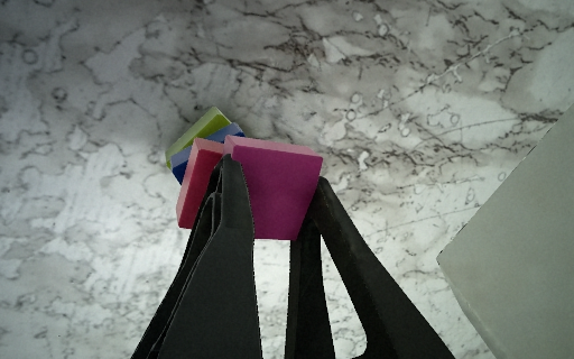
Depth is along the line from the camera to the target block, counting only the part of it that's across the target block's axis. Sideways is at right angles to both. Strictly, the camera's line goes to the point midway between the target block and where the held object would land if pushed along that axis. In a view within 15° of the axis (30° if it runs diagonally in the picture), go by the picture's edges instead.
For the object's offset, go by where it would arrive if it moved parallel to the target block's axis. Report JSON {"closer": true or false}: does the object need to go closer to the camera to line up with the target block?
{"closer": false}

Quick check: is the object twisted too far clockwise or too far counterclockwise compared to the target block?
counterclockwise

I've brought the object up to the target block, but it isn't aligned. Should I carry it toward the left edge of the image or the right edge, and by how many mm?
The left edge, 11.3 mm

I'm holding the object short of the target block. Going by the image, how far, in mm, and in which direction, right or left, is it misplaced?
11.3 mm, right

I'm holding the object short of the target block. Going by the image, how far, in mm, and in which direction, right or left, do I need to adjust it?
11.3 mm, left

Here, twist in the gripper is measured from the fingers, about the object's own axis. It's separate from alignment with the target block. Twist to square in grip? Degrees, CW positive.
+6.9°

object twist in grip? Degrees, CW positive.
-6.9°
